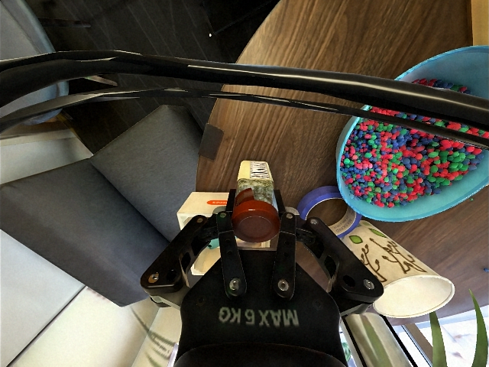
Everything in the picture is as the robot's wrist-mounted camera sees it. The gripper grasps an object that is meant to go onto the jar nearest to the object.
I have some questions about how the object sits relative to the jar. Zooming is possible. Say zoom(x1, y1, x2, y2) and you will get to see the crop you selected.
zoom(200, 150, 300, 250)
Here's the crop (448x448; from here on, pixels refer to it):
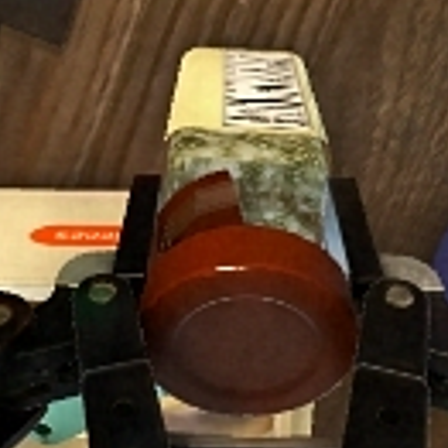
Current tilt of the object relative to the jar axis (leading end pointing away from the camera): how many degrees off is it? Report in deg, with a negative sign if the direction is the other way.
-7.9
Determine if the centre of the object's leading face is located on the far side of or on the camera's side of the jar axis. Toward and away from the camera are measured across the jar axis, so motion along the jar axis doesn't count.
Far side
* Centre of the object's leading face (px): (245, 305)
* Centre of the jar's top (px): (243, 274)
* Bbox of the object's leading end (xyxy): [140, 224, 351, 373]
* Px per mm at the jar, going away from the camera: 3.7
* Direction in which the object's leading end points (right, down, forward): [0.04, -0.55, 0.83]
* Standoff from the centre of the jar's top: 8 mm
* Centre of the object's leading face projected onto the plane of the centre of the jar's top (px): (244, 281)
